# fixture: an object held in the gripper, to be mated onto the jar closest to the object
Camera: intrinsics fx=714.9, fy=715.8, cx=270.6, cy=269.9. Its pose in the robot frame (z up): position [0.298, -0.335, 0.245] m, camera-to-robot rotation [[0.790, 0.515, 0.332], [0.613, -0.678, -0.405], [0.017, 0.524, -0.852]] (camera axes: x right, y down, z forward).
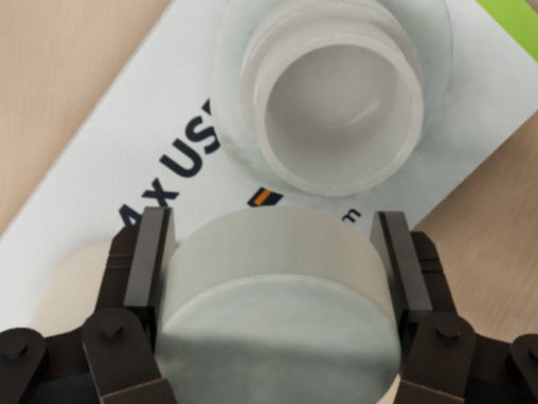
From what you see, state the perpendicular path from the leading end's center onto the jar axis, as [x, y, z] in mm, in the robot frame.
[-5.5, 35.0, 0.0]
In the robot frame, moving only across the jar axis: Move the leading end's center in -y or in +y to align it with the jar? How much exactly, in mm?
35.0 mm +y
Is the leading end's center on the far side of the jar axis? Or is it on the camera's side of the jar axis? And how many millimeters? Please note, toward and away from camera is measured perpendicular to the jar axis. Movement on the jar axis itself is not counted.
28.2 mm to the far side
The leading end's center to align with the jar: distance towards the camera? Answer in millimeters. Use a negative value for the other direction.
+28.2
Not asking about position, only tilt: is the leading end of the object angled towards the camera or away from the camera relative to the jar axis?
Towards
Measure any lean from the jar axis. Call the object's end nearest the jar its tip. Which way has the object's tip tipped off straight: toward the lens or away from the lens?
Toward the lens, by 10°.
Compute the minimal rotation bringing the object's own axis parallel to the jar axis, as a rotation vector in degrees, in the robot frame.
[-8, -7, 0]
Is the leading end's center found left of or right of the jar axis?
Left
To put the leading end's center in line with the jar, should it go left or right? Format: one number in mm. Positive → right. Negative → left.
+21.5
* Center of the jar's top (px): (338, 119)
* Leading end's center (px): (275, 294)
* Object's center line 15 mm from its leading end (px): (276, 340)
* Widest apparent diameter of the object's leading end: 223 px
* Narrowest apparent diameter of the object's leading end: 161 px
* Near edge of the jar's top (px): (329, 32)
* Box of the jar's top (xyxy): [253, 32, 424, 196]
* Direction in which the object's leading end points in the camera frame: [-0.02, -0.67, 0.74]
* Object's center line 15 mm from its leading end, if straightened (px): (276, 331)
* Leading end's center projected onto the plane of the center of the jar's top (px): (272, 226)
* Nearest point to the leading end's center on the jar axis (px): (354, 174)
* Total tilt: 10°
